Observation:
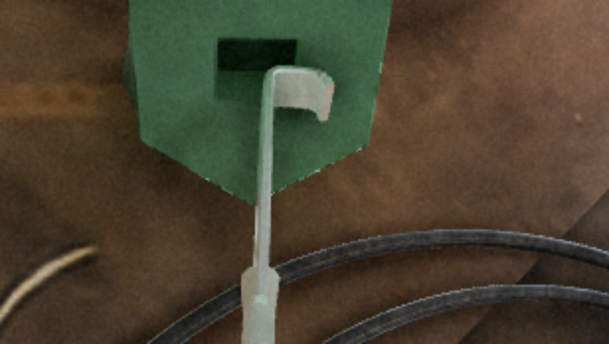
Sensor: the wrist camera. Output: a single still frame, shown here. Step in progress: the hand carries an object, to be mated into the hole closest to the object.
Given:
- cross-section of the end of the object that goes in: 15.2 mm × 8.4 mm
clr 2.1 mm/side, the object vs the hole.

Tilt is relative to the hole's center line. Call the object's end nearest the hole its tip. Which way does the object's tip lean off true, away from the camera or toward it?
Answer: Toward

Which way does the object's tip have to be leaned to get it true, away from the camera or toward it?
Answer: Away

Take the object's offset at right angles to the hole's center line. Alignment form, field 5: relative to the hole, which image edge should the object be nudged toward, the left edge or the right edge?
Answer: Left edge

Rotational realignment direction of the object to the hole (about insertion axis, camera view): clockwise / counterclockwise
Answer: counterclockwise

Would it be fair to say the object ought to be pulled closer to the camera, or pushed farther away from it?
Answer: pulled

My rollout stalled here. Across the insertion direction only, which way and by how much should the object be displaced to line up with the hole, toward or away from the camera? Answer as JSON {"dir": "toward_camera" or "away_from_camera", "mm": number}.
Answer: {"dir": "toward_camera", "mm": 2.2}

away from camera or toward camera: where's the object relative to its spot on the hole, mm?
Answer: away from camera, 2.2 mm

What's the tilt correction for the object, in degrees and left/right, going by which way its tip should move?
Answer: 2° left

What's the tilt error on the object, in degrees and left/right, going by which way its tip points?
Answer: 2° right
